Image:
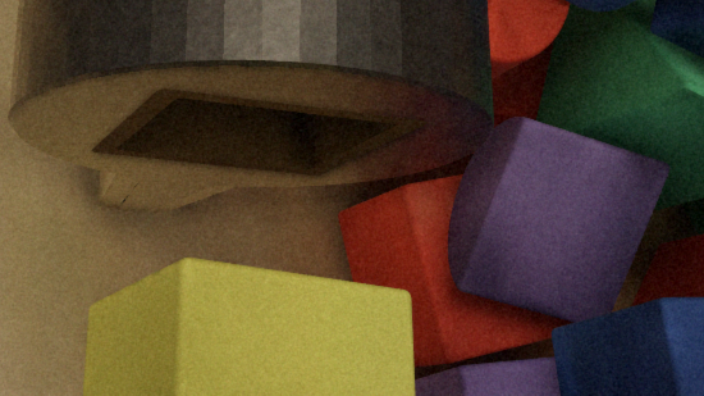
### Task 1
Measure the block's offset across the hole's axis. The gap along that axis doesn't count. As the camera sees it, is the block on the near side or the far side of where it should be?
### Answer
the near side

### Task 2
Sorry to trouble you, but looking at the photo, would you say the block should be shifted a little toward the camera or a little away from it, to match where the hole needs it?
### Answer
away

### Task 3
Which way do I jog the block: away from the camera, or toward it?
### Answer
away

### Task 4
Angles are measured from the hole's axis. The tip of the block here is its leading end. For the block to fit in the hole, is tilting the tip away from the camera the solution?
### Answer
No

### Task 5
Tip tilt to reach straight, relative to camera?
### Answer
6° toward the camera.
